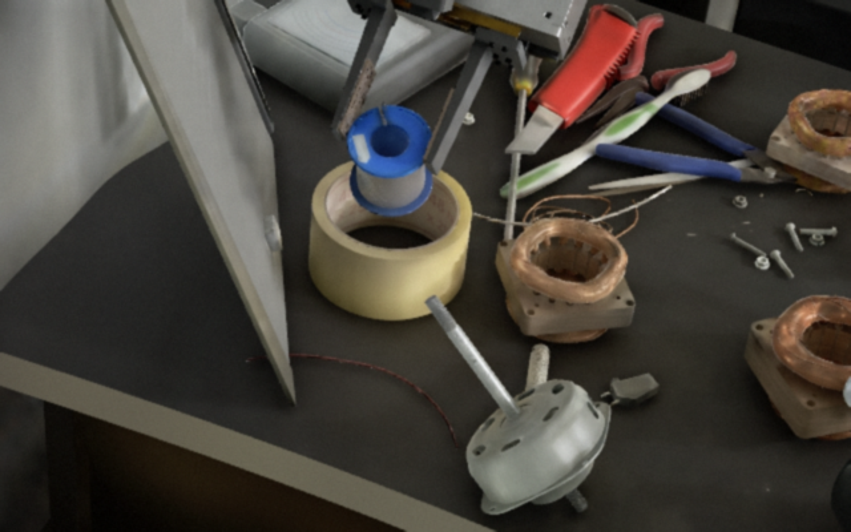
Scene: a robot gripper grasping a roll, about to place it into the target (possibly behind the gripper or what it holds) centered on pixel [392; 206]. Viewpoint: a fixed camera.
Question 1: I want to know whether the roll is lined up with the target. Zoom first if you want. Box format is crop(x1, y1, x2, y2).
crop(230, 40, 500, 310)
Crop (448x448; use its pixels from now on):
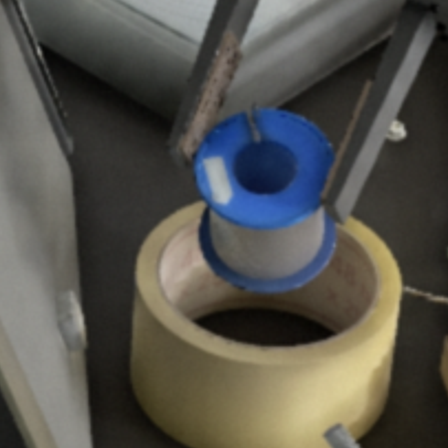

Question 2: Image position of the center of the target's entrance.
(269, 275)

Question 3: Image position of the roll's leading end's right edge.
(335, 239)

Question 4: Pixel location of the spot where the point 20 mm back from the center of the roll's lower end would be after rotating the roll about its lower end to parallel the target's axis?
(271, 191)

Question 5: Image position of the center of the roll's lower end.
(267, 235)

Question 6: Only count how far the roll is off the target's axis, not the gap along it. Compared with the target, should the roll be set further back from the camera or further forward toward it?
Further back

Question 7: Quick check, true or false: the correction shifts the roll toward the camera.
False

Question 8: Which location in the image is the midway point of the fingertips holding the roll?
(256, 183)

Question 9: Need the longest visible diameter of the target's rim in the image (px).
218

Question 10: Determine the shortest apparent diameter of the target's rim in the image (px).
138

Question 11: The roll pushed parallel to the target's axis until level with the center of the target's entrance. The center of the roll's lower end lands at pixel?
(262, 283)

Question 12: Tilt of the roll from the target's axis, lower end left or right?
Right

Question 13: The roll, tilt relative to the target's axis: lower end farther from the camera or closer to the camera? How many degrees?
19 degrees farther

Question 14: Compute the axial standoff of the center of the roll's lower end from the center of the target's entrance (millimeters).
22.6
